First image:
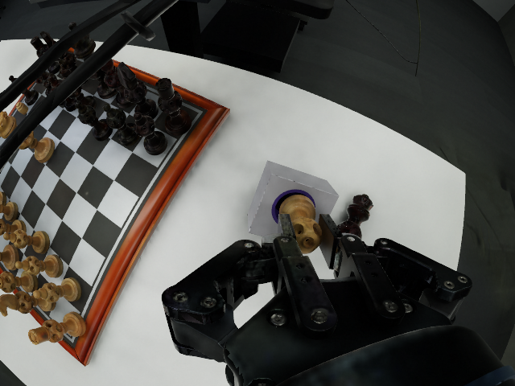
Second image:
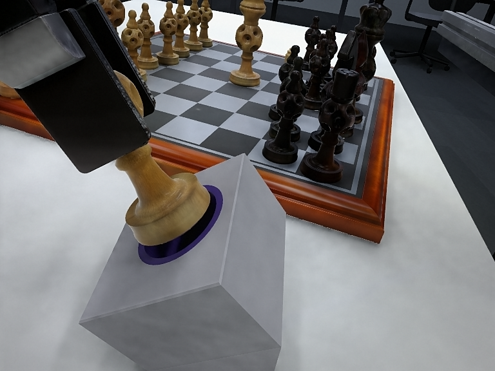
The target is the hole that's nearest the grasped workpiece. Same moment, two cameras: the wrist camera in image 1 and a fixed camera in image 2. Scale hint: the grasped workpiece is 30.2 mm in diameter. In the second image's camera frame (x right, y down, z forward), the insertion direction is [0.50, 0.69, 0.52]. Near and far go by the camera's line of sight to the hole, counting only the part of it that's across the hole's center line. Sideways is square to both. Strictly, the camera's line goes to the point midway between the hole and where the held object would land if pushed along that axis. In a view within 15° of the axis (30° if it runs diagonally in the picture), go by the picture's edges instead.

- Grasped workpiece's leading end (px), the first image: [296, 211]
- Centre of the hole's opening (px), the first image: [293, 209]
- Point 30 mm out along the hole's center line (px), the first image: [300, 228]
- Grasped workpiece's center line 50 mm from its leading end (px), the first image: [307, 240]
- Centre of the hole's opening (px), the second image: [179, 222]
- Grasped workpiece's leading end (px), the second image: [174, 216]
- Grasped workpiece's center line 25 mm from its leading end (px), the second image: [135, 161]
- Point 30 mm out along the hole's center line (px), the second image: [125, 164]
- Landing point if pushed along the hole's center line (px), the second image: [181, 224]
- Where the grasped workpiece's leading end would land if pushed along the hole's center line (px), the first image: [296, 209]
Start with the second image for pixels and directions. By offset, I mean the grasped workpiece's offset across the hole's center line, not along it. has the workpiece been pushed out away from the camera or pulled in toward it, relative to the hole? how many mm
pulled in toward the camera, 2.1 mm
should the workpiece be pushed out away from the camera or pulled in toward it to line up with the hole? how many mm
pushed out away from the camera, 2.1 mm
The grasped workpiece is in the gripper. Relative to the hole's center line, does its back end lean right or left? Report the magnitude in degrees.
Right, 7°
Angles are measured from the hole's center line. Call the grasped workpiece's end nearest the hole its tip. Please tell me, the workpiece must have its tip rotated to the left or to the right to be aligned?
To the right.
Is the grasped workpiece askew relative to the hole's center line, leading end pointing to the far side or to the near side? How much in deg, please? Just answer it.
Near side, 1°
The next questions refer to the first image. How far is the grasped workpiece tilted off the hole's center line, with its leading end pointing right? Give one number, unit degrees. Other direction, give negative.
1
